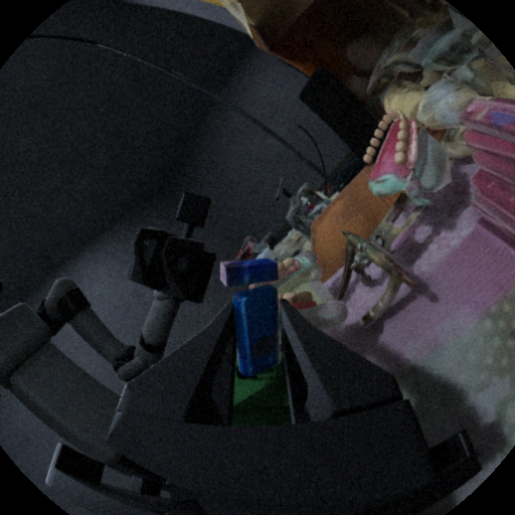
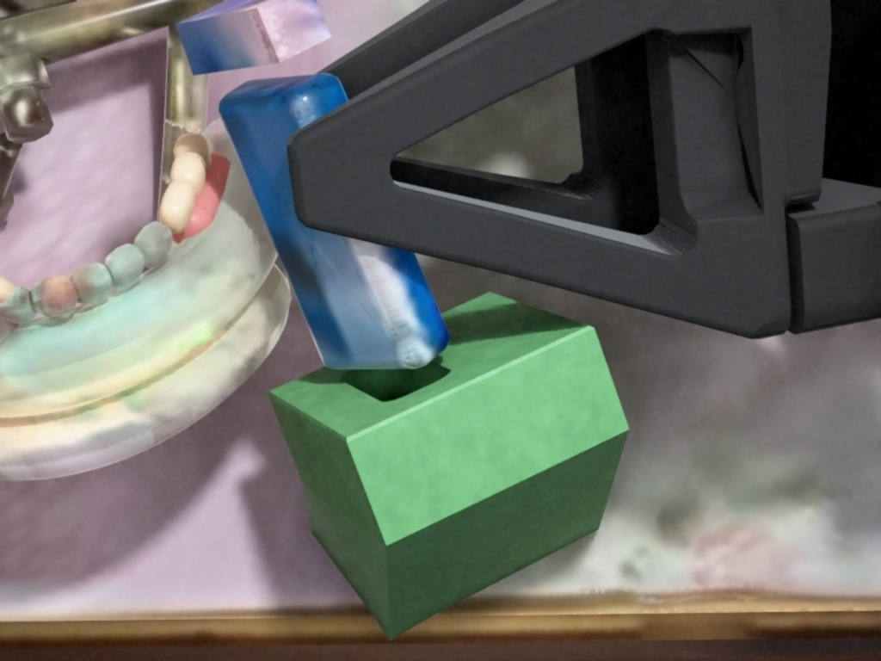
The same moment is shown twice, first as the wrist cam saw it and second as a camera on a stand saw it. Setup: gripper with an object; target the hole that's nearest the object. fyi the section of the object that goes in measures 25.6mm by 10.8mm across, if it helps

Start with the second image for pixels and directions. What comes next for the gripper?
Twist the object 24° clockwise, as seen from its rear end. Then push it straight in.

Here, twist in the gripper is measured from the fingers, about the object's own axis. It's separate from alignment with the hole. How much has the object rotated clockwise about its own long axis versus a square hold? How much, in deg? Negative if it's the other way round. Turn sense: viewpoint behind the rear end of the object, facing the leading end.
-31
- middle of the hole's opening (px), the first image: [259, 370]
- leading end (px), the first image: [259, 368]
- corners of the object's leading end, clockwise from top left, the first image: [237, 370], [272, 357], [280, 365], [245, 380]
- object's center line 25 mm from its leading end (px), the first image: [260, 335]
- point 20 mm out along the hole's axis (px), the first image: [260, 345]
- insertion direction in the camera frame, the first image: [-0.04, 0.96, 0.27]
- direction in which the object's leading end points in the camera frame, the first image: [-0.03, 0.97, 0.25]
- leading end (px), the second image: [389, 362]
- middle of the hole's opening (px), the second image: [393, 374]
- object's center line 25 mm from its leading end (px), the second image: [334, 227]
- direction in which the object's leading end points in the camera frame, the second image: [0.35, 0.89, 0.28]
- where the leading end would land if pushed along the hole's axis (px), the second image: [393, 374]
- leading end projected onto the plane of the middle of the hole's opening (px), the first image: [259, 370]
